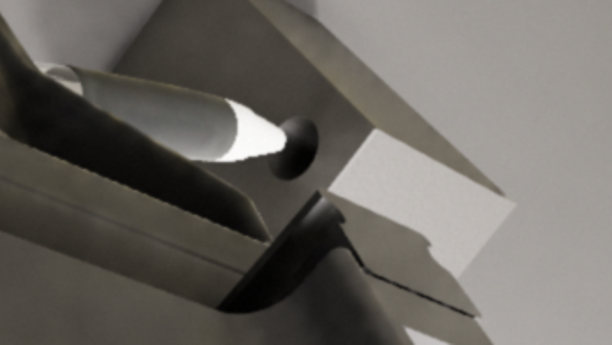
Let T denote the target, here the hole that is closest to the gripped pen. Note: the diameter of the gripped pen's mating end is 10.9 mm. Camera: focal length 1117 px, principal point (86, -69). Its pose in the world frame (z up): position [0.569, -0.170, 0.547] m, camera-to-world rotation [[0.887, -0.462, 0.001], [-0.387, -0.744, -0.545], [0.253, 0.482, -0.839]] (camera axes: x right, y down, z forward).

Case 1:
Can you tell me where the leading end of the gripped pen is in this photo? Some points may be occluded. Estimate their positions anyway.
(277, 139)
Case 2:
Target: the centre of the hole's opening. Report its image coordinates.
(292, 148)
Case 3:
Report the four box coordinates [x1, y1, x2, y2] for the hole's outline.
[267, 116, 318, 180]
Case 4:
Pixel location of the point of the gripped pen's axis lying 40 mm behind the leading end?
(123, 112)
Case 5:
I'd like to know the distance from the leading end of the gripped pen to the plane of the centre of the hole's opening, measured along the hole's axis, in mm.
6.5 mm
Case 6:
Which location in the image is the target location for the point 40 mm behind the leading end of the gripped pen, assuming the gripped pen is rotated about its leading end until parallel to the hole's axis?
(103, 52)
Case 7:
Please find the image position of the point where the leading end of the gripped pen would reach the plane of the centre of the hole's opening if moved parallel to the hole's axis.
(302, 152)
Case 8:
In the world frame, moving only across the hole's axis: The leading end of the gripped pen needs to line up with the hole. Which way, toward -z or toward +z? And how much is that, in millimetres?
-z, 2.5 mm
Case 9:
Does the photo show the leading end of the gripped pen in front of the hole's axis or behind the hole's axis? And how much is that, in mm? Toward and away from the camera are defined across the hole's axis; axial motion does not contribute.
in front, 2.7 mm
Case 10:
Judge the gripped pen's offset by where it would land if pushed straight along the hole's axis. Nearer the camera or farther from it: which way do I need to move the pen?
Farther from it.
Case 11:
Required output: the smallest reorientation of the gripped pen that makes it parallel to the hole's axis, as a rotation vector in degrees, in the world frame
[-15, -8, -3]
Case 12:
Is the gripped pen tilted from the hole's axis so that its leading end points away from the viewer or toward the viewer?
away
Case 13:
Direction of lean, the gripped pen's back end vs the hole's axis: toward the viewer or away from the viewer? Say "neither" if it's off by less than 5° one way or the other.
toward
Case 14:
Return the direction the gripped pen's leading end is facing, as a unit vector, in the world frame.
[0.51, -0.81, -0.29]
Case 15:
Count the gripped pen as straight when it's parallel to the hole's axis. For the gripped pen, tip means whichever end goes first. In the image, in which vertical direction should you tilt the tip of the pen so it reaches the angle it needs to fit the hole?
Down
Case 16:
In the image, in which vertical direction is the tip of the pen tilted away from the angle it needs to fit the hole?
Up
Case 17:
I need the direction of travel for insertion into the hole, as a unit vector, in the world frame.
[0.48, -0.88, 0.00]
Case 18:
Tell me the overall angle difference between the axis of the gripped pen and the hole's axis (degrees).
17°
